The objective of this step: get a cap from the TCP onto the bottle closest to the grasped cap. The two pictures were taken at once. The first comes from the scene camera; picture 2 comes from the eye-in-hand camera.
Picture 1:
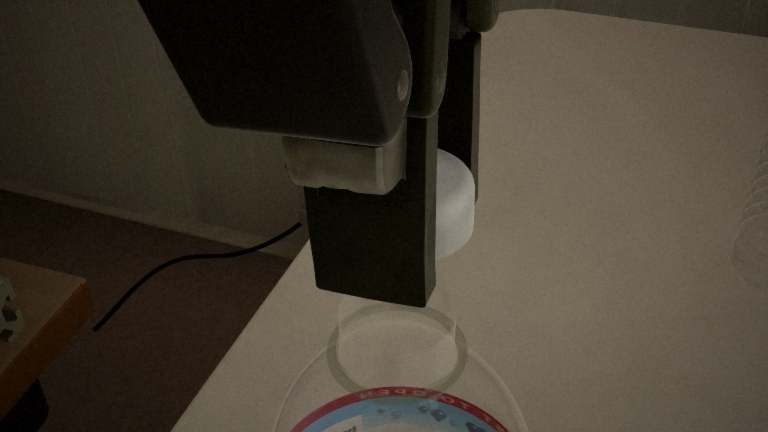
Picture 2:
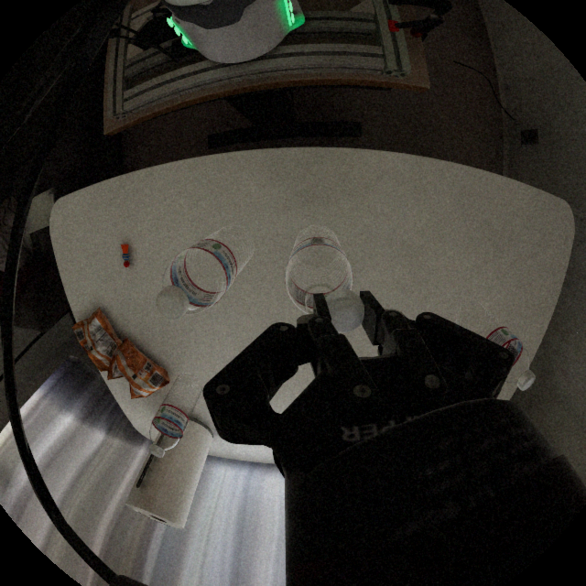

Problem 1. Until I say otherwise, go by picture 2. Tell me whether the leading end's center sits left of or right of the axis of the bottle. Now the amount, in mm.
right, 15 mm
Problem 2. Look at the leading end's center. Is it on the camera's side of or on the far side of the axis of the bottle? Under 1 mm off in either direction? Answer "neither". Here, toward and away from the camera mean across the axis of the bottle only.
camera's side
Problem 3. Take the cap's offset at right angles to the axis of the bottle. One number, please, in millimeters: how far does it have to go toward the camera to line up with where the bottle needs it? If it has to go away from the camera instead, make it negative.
-2 mm
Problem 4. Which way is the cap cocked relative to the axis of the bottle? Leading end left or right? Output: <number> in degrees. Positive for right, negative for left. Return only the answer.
-5
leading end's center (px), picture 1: (400, 224)
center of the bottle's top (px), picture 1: (397, 311)
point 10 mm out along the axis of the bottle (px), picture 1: (397, 270)
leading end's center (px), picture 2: (342, 307)
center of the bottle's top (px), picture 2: (320, 306)
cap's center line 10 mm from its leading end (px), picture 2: (345, 315)
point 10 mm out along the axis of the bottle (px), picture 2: (321, 313)
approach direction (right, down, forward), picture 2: [0.06, -0.42, 0.90]
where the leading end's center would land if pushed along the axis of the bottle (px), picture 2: (340, 301)
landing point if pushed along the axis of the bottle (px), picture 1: (400, 261)
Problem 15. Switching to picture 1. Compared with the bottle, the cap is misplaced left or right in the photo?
Right
